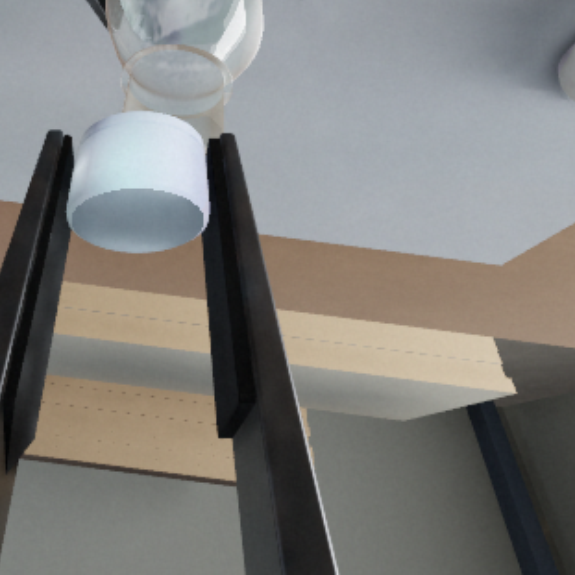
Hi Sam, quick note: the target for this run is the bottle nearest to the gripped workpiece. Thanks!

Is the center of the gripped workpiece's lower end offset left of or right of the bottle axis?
Left

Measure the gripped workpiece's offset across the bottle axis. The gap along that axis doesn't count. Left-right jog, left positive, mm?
-8 mm

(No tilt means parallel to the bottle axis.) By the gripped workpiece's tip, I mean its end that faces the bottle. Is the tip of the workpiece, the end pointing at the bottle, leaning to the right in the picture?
No

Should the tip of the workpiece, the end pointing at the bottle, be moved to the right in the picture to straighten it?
Yes

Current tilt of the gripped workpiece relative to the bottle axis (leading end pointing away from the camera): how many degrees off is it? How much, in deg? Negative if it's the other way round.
4

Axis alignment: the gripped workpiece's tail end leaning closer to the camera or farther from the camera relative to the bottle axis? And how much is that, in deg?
4° closer
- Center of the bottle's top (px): (171, 137)
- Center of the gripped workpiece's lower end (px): (141, 151)
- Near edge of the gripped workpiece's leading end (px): (145, 111)
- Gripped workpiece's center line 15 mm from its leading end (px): (139, 201)
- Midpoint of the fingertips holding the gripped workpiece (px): (141, 165)
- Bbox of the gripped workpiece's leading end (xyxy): [78, 111, 204, 184]
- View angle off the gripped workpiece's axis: 57°
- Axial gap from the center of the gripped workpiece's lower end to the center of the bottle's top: 6 mm
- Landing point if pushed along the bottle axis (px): (144, 133)
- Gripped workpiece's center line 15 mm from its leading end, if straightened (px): (133, 203)
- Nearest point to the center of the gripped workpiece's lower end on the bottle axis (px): (169, 154)
